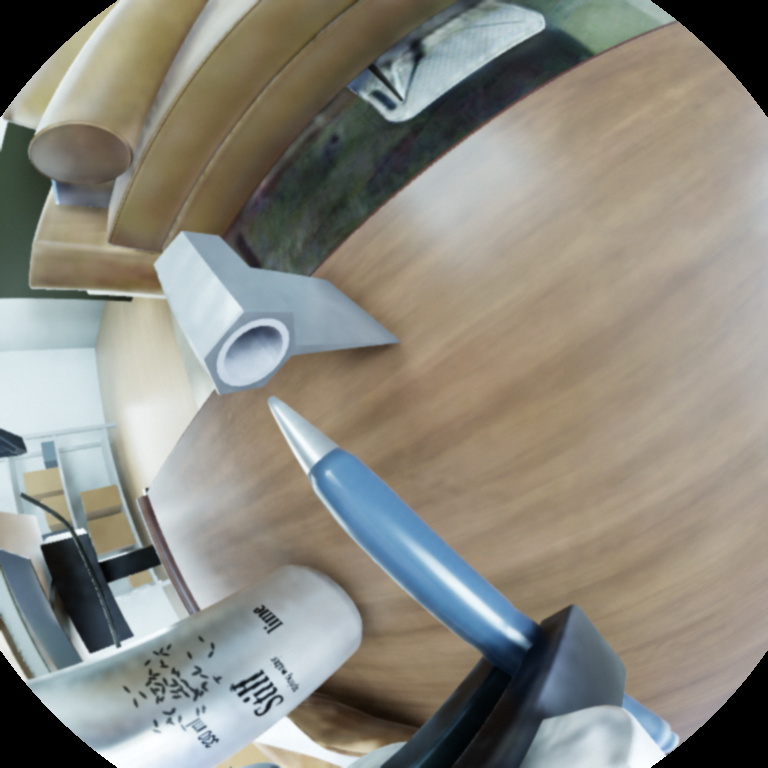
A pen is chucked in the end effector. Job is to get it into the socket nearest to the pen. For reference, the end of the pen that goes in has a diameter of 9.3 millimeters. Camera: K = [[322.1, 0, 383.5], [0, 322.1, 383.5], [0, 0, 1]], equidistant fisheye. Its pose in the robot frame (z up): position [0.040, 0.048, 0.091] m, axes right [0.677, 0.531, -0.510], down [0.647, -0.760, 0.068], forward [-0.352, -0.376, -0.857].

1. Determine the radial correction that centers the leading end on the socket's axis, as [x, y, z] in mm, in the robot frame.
[0.0, 2.4, -1.2]
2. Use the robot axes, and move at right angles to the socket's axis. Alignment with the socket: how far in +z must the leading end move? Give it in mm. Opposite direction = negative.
-1
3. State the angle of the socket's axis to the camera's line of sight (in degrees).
50
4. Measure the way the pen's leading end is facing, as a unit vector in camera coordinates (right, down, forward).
[-0.69, -0.68, 0.26]
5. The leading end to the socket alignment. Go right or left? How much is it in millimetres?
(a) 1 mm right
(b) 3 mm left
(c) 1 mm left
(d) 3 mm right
d
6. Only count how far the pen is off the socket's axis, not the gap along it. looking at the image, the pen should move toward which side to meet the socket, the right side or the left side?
the right side
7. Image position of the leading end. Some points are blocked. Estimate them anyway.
(269,397)
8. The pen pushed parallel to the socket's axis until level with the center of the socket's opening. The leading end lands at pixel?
(245,364)
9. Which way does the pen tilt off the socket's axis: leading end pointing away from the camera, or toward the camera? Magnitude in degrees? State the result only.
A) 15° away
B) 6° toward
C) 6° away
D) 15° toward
B
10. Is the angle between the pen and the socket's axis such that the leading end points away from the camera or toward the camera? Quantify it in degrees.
6° toward
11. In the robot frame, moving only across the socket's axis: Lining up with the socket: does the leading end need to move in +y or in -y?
+y
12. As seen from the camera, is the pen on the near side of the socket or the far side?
far
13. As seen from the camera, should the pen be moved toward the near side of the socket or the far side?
near
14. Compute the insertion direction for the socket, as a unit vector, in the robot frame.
[-1.00, 0.00, 0.00]
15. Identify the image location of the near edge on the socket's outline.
(240,334)
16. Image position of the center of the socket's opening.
(254,354)
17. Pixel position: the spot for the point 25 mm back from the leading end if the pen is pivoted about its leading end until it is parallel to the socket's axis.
(363,509)
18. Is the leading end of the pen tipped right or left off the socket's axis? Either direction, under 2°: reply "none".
none
